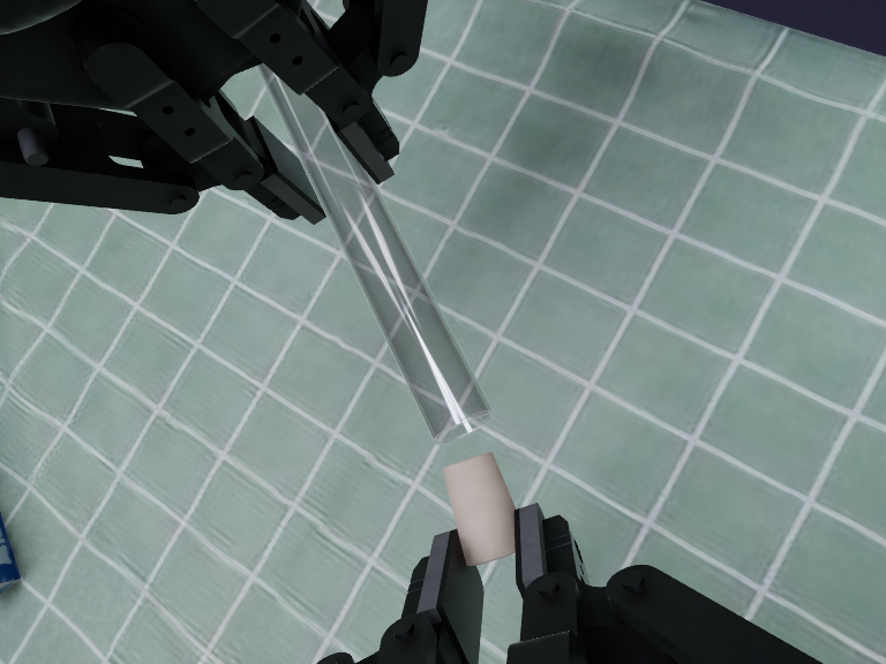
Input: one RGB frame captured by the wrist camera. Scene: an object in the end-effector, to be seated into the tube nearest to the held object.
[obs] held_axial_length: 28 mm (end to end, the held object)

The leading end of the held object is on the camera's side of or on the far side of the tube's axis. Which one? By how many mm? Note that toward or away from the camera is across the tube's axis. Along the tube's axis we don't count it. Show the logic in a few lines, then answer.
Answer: Leading end at (467, 459), tube at (465, 430)
Gap along the axis ≈ 7.3 mm
Pushed straight in, it lands at (456, 437)
Its miss has a component of 2.7 px away from the camera
Scale that way ≈ 0.67 px/mm
Offset = 2.7 / 0.67 = 4.0 mm
=> 4.0 mm to the far side

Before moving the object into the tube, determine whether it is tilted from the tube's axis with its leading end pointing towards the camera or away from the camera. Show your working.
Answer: If it were straight, the object would be seen about 81° from end-on
It's seen about 88° from end-on
Its back end leans 88 - 81 = 7° away from the camera, so its leading end points towards the camera
=> Towards

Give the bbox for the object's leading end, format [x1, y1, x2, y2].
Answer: [441, 451, 492, 468]

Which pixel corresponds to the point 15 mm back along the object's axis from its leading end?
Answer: (483, 510)

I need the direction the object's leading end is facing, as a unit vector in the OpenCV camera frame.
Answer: [-0.31, -0.93, 0.21]

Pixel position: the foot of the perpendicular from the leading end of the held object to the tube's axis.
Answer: (476, 452)

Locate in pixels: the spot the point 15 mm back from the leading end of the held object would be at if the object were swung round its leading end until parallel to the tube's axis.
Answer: (490, 507)
